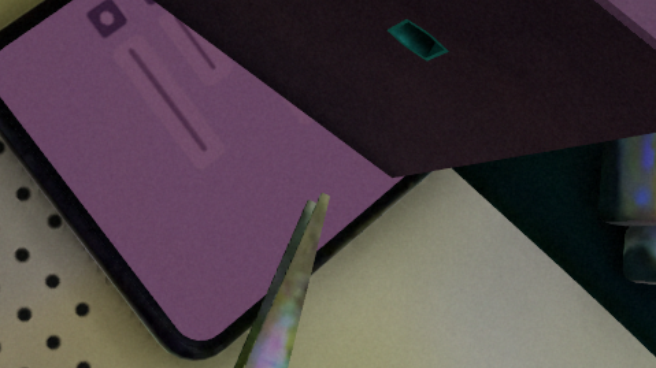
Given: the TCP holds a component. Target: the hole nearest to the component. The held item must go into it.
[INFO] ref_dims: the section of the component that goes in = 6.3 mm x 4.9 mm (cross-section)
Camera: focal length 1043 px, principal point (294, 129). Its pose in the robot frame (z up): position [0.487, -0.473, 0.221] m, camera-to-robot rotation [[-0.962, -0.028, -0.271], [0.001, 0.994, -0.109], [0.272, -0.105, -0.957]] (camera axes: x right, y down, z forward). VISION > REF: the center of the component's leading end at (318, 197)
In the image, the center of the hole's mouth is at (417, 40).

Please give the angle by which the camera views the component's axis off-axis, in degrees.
72°
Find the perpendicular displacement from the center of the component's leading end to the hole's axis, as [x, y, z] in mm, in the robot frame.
[2.0, -1.4, 8.0]
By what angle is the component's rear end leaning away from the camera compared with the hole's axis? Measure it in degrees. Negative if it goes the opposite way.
-6
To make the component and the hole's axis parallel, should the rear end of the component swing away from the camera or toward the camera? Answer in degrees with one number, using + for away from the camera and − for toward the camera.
6
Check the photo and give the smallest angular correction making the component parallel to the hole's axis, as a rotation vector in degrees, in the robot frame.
[-8, 5, -12]
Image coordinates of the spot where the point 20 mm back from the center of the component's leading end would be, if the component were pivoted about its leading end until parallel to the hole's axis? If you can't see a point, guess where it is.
(242, 314)
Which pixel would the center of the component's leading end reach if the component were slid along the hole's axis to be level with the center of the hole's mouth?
(409, 60)
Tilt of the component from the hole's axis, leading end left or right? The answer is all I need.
left
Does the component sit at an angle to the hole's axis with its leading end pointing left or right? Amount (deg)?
left, 14°
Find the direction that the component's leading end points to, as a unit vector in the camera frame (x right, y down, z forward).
[0.32, -0.88, 0.35]
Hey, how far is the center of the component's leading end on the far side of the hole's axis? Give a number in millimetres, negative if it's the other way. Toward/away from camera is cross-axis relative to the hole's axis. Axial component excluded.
8.4
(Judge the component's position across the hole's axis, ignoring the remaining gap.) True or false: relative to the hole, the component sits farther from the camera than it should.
True
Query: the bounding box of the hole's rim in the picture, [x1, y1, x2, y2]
[391, 22, 444, 58]
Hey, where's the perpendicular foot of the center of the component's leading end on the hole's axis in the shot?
(322, 185)
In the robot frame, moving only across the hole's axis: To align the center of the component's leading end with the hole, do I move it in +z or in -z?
+z
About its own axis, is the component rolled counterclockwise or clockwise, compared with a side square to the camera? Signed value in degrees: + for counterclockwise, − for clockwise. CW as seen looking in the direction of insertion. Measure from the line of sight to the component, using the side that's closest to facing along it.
-17
